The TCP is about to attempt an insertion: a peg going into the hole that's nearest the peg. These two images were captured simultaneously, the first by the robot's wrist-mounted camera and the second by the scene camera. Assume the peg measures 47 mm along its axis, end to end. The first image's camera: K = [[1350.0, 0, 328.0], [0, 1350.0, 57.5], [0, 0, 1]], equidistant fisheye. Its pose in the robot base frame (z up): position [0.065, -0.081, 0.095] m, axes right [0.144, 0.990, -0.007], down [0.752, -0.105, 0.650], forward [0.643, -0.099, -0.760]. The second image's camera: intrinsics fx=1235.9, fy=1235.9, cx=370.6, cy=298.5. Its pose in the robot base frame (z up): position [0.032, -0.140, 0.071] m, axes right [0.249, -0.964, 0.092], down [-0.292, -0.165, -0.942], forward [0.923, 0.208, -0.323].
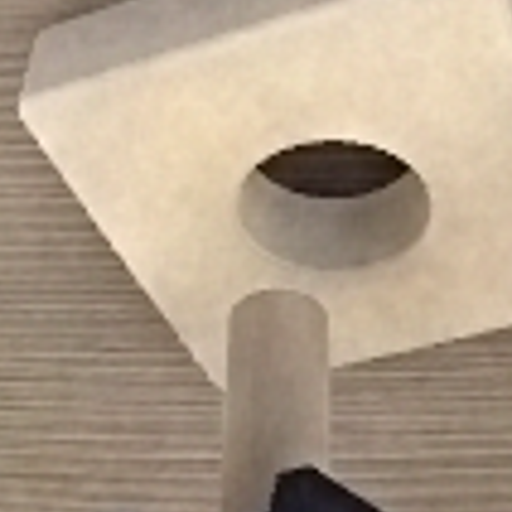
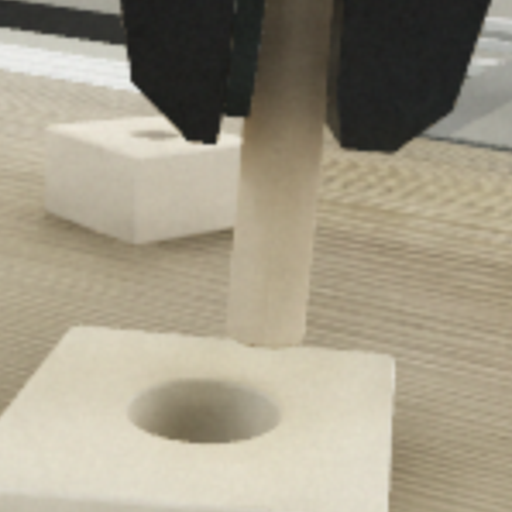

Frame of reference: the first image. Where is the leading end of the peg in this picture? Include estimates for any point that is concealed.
[279, 314]
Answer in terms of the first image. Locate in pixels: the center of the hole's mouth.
[333, 213]
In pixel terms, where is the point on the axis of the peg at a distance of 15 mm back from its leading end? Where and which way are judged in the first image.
[275, 460]
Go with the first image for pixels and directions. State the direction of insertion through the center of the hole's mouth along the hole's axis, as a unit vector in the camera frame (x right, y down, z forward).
[0.01, -0.65, 0.76]
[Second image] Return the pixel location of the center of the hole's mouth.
[204, 407]
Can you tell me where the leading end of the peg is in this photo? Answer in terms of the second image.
[264, 338]
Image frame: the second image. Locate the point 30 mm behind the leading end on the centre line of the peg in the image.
[288, 75]
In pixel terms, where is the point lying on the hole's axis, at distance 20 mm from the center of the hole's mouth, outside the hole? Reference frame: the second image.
[213, 240]
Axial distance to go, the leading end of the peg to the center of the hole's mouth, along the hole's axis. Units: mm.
8.2 mm
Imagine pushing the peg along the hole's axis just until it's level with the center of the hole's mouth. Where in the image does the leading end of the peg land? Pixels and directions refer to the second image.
[260, 403]
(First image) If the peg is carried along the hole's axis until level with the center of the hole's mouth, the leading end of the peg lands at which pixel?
[281, 246]
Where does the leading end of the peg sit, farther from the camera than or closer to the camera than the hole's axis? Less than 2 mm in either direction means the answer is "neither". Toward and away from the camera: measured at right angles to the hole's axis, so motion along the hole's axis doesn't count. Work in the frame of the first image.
farther
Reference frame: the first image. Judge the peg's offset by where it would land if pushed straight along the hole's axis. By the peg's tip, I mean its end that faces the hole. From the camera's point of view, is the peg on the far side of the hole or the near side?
The far side
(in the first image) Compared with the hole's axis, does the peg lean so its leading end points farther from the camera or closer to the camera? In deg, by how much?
closer, 4°
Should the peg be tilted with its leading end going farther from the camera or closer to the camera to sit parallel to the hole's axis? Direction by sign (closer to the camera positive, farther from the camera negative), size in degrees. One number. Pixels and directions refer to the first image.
-4
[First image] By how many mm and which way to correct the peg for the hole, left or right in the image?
4.7 mm right
